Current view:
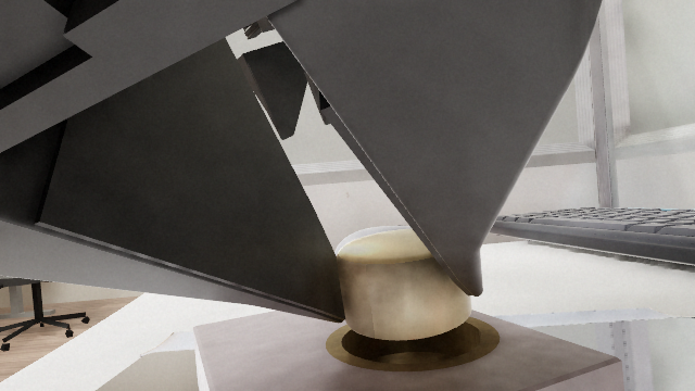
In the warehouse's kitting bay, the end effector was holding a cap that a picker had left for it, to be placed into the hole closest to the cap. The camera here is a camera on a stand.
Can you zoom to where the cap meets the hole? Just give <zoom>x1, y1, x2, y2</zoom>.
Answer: <zoom>280, 141, 530, 391</zoom>
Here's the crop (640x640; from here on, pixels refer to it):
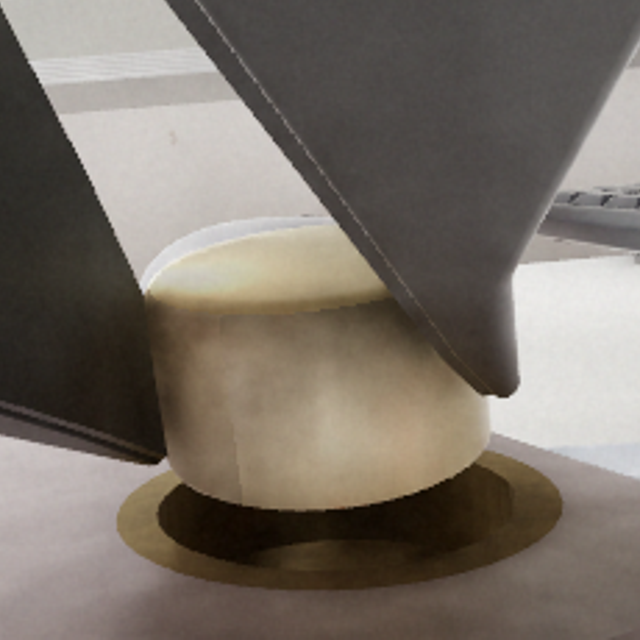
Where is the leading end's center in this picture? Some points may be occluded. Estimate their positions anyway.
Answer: (325, 435)
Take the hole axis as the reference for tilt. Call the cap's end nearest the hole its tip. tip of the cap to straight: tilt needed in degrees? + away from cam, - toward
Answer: -7°
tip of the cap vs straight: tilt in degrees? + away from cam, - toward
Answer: +7°
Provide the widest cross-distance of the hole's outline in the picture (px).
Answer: 360
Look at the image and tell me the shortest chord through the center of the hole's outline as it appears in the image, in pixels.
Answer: 123
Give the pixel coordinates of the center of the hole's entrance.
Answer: (333, 498)
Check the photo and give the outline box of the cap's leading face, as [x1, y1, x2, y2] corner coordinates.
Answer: [167, 376, 490, 511]
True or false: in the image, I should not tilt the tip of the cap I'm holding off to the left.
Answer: False
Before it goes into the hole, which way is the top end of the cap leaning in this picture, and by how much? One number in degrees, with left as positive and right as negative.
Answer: 2°
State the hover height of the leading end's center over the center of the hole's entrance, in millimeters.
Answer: 6.2
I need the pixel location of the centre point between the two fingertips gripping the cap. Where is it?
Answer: (306, 363)
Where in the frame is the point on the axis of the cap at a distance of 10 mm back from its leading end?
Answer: (312, 332)
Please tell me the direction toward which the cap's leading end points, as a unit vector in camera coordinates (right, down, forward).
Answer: [0.14, 0.98, 0.13]
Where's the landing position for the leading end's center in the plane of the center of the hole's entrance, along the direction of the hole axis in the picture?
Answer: (331, 501)
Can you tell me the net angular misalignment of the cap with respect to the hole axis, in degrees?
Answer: 8
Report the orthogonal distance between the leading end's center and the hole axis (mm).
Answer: 0.6
